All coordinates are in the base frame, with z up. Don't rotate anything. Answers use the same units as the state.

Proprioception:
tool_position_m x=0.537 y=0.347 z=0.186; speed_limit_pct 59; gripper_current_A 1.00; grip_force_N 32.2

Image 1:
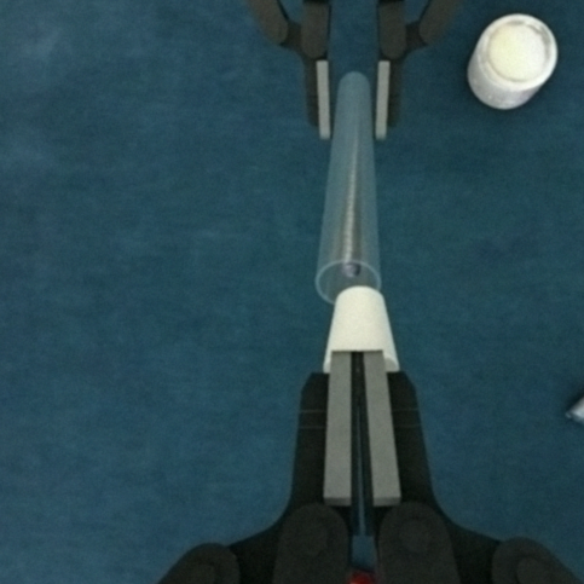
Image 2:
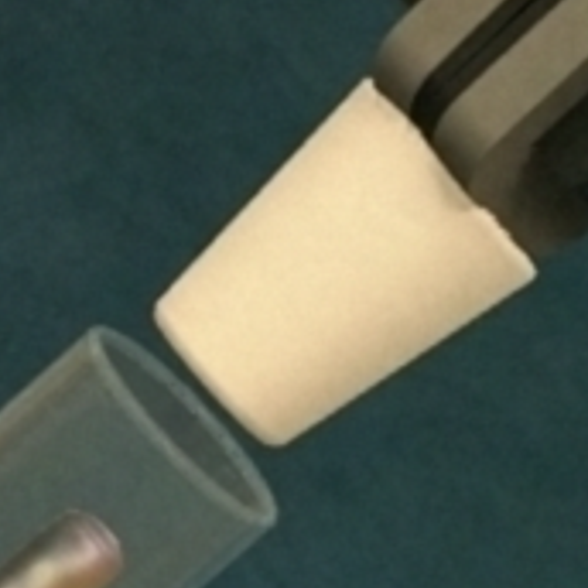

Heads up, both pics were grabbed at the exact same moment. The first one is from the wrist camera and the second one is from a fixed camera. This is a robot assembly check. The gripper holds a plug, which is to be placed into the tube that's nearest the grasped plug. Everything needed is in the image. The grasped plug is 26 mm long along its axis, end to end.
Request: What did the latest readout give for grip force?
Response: 32.2 N
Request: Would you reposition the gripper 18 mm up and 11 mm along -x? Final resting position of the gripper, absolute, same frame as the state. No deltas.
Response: x=0.526 y=0.347 z=0.204
